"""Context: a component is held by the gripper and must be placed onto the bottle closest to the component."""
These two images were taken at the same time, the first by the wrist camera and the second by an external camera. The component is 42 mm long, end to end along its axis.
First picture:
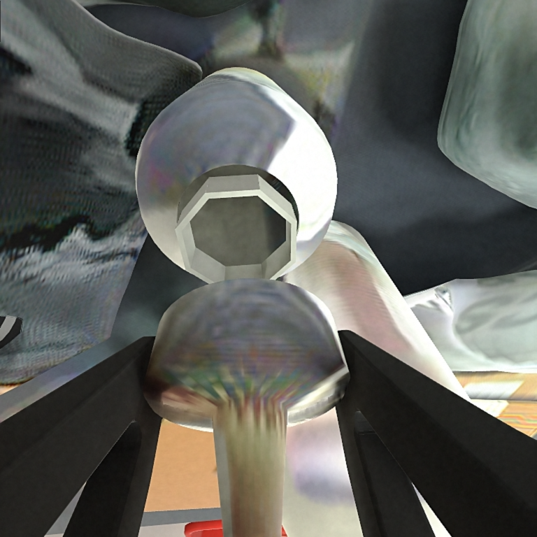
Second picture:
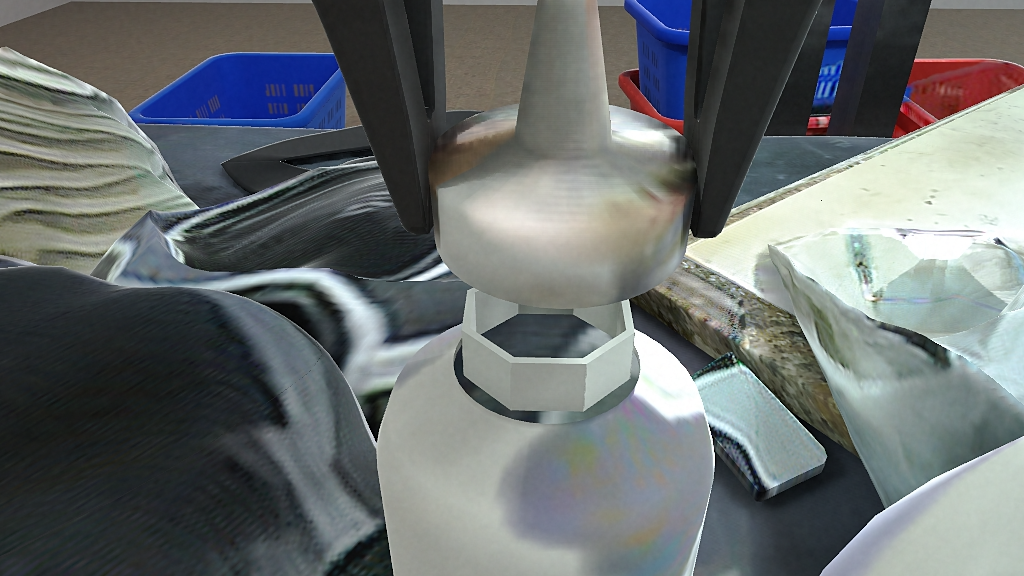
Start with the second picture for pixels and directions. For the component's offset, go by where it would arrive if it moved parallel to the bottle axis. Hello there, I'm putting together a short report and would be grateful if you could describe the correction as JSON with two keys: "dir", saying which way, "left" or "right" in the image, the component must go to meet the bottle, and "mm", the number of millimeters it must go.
{"dir": "left", "mm": 2}
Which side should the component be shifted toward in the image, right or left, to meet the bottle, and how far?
Left, 2 mm
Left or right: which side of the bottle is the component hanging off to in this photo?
right
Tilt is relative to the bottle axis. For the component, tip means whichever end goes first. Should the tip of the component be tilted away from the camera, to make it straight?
No
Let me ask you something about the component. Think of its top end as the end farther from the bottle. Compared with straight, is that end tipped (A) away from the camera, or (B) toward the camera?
B
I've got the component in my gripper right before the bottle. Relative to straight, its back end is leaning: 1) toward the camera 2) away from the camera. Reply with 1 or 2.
1
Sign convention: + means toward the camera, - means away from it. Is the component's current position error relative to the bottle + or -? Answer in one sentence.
The error is +.
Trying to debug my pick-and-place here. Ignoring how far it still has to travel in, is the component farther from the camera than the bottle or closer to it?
Closer
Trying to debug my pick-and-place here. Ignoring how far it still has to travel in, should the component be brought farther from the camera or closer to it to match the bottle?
Farther
